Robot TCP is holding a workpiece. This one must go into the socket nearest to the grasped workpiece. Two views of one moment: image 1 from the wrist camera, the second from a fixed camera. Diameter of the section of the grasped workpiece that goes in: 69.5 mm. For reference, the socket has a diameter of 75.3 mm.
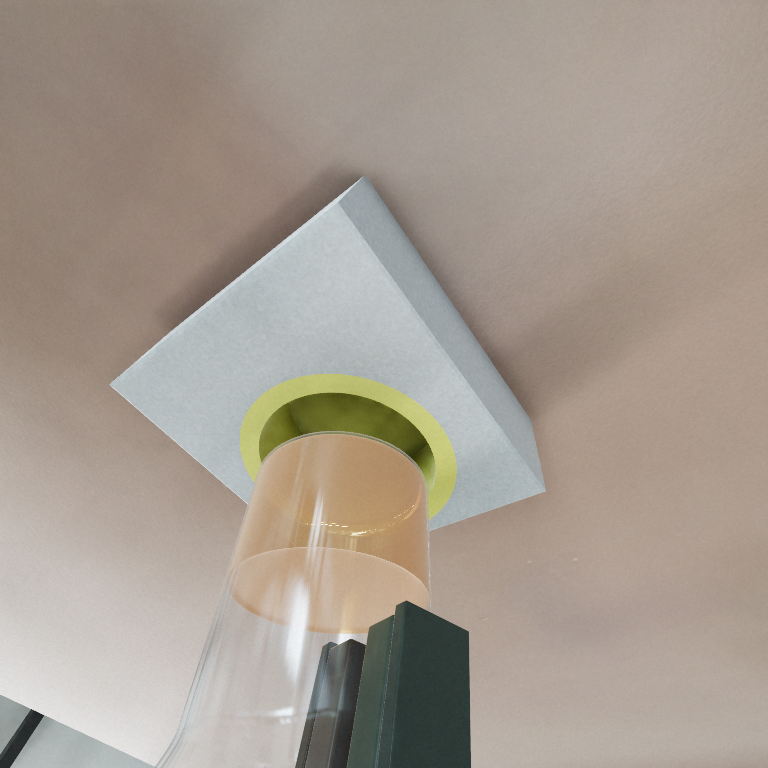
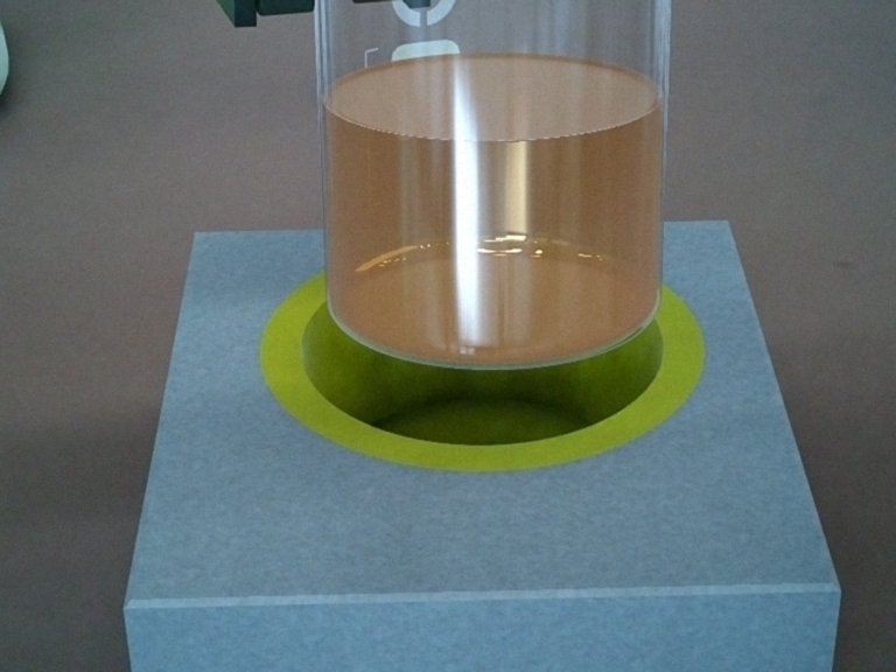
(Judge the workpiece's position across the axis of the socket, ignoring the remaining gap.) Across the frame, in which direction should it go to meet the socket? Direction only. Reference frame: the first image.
left

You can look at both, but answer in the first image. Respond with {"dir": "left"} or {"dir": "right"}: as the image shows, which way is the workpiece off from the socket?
{"dir": "right"}

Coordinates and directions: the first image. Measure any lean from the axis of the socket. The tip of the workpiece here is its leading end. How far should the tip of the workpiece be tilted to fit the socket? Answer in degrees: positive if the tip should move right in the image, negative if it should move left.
+7°

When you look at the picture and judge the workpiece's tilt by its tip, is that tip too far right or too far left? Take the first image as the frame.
The tip is too far left.

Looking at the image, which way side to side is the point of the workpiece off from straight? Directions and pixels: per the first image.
Left

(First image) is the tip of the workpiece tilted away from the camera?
no

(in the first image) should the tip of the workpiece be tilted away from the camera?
yes

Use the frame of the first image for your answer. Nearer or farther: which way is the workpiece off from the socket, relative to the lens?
Farther
